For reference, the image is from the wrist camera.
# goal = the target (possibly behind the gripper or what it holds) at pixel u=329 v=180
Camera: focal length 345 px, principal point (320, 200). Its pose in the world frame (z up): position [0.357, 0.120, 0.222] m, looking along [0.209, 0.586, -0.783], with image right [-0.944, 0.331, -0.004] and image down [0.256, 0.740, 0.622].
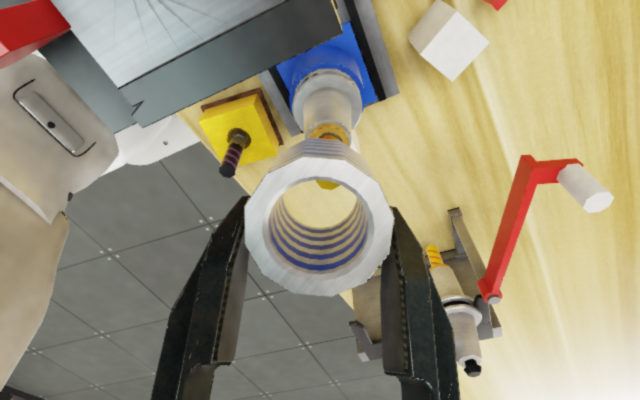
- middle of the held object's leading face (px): (319, 192)
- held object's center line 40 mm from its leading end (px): (318, 226)
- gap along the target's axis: 0.94 cm
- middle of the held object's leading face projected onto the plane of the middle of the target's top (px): (320, 179)
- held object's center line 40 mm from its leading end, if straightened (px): (319, 263)
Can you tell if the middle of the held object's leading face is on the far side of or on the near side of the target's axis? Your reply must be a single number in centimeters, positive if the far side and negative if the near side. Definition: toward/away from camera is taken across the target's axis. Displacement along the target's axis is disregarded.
-0.03
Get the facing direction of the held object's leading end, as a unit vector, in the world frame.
[0.11, 0.35, -0.93]
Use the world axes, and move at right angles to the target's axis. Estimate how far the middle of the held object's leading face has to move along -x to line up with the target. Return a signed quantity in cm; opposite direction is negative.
0.39
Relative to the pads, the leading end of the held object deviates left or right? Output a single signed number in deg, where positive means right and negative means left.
1
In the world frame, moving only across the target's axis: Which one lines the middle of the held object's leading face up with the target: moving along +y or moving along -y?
+y
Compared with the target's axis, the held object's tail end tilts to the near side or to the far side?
near side
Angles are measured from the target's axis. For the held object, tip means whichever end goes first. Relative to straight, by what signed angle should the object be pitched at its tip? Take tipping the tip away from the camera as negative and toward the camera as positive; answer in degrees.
+21°
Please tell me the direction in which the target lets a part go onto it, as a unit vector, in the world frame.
[0.00, 0.00, -1.00]
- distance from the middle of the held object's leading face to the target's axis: 0.42 cm
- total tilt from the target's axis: 21°
